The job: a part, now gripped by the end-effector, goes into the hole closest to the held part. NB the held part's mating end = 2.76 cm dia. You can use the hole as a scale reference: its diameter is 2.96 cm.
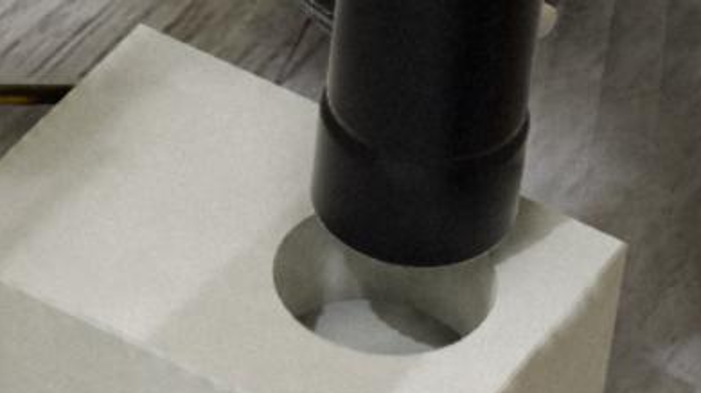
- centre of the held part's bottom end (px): (413, 200)
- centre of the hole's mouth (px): (385, 276)
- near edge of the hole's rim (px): (375, 354)
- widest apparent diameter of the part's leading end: 208 px
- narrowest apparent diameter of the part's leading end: 137 px
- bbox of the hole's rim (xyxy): [272, 201, 497, 355]
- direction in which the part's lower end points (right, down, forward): [-0.09, 0.72, 0.69]
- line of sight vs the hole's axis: 47 degrees
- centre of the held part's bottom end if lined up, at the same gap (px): (387, 260)
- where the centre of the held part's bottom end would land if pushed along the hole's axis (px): (411, 216)
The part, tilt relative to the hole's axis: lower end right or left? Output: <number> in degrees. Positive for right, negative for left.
0
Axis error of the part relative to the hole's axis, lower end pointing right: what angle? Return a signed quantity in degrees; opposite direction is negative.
0
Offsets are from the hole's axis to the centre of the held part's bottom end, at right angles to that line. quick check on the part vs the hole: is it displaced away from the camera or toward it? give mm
away from the camera, 12 mm
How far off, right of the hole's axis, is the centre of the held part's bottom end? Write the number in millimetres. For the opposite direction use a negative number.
2
